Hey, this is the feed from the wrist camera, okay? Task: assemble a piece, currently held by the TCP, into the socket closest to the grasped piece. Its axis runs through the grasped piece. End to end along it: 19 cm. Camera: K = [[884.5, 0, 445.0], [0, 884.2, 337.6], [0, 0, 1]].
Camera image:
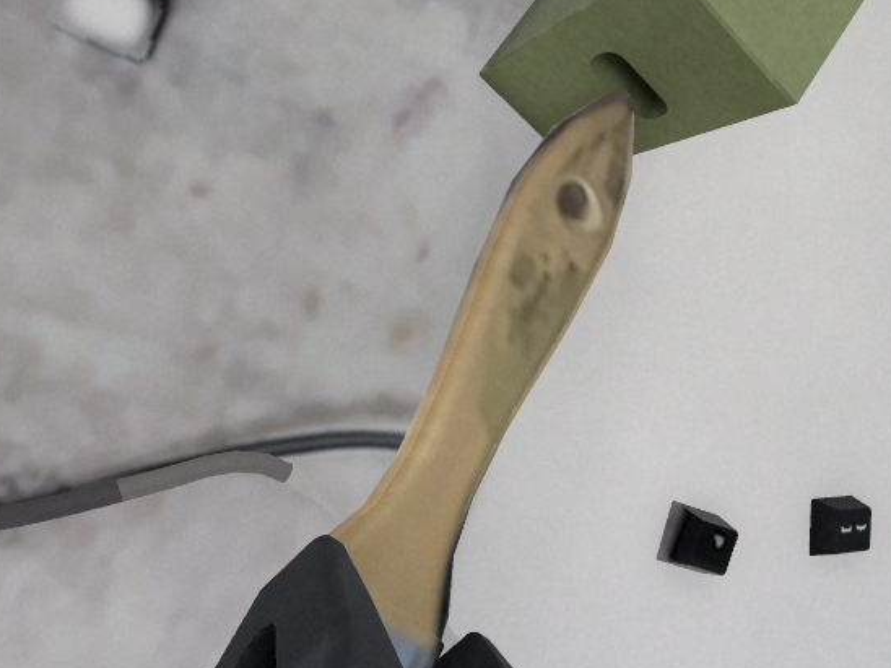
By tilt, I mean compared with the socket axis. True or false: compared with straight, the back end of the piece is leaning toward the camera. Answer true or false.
true
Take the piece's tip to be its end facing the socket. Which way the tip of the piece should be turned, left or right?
It should be turned to the right.
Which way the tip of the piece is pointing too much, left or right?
It points too much to the left.
